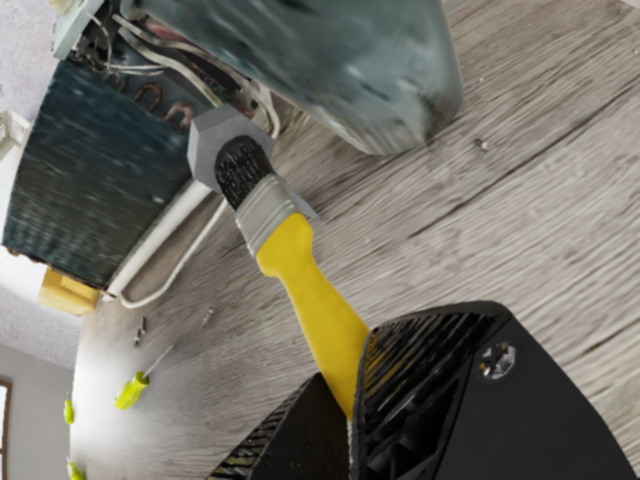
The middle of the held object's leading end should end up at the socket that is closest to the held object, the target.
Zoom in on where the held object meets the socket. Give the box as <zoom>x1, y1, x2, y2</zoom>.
<zoom>90, 60, 400, 370</zoom>
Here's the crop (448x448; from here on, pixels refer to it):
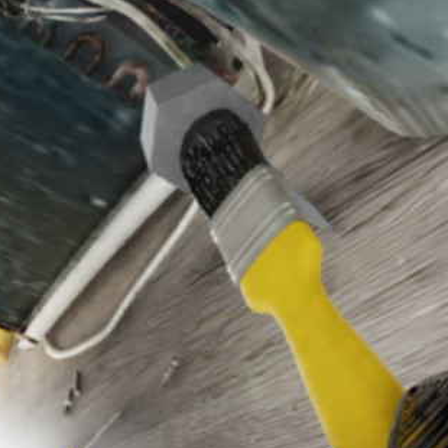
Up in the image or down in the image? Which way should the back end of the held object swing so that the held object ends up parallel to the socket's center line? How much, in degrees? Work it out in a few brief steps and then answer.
Leading end at (213, 148)
50 mm back along its center line: (263, 239)
If it were straight, that would be at (258, 211)
The difference has a component of 30.5 px down in the image
At about 3.24 px/mm, that's 30.5 / 3.24 = 9.4 mm
Its back end leans asin(9.4 / 50) = 11° that way, so its leading end points up in the image
Final answer: Up, 11°
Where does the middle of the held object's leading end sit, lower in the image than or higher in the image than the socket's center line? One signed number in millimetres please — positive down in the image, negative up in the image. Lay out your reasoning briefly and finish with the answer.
Leading end at (213, 148), socket at (209, 142)
Gap along the axis ≈ 17.8 mm
Pushed straight in, it lands at (202, 133)
Its miss has a component of 10.1 px up in the image
Scale that way ≈ 2.42 px/mm
Offset = 10.1 / 2.42 = 4.2 mm
Final answer: -4.2
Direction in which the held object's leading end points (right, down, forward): [-0.46, -0.67, 0.59]
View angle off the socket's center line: 23°
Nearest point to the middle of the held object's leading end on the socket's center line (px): (220, 157)
